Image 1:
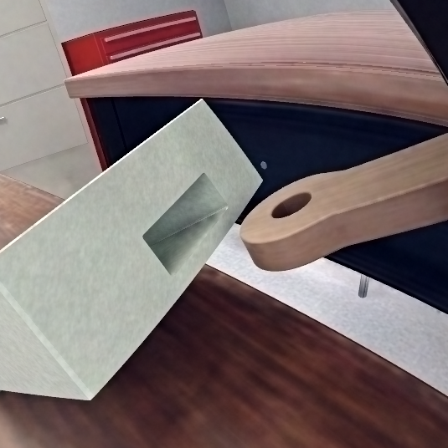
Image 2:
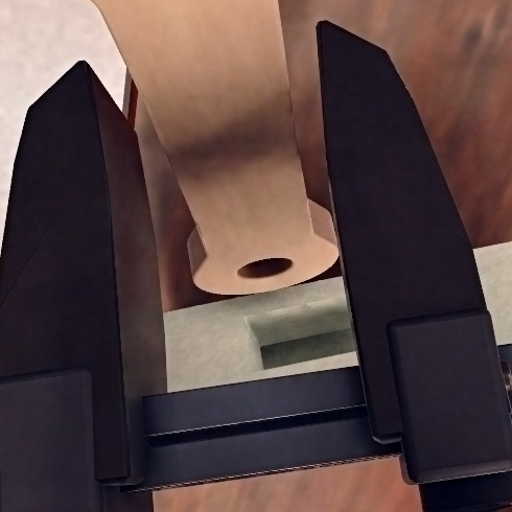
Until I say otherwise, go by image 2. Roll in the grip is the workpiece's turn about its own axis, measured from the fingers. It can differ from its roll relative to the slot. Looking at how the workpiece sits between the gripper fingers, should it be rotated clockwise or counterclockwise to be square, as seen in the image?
Clockwise
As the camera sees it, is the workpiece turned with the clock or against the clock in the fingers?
against
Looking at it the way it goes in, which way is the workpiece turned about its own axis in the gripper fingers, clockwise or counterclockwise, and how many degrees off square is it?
4° counterclockwise
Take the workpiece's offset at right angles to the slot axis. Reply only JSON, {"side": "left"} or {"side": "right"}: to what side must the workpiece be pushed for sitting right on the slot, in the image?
{"side": "right"}
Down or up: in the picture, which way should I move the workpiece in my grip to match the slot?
down
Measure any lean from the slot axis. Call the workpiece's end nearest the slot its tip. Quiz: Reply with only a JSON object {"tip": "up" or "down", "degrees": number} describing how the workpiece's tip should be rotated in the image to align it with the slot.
{"tip": "up", "degrees": 6}
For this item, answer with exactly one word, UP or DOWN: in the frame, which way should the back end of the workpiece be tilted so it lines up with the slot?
DOWN
